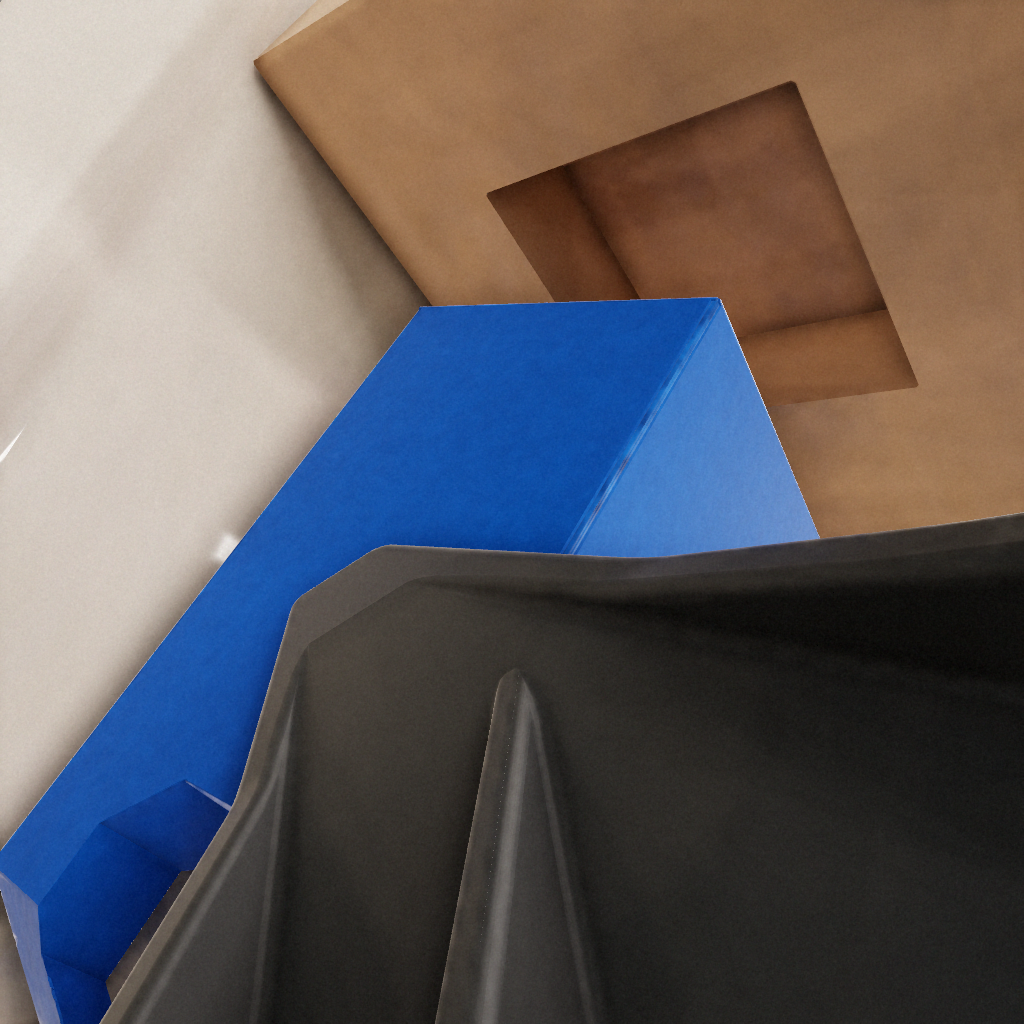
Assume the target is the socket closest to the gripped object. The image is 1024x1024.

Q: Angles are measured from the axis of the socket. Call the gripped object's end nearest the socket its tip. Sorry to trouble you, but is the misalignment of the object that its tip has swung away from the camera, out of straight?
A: No
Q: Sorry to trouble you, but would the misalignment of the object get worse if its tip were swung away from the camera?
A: No
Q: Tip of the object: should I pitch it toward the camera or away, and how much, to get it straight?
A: Away, 6°
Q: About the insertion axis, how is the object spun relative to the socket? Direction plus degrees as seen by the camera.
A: CW 6°
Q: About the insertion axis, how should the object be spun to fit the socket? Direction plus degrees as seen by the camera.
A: CCW 6°
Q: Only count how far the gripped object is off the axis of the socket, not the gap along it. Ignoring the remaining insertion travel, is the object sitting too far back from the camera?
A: Yes.
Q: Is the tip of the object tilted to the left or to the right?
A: The tip is tilted to the right.
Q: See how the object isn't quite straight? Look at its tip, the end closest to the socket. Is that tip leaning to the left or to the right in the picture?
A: Right
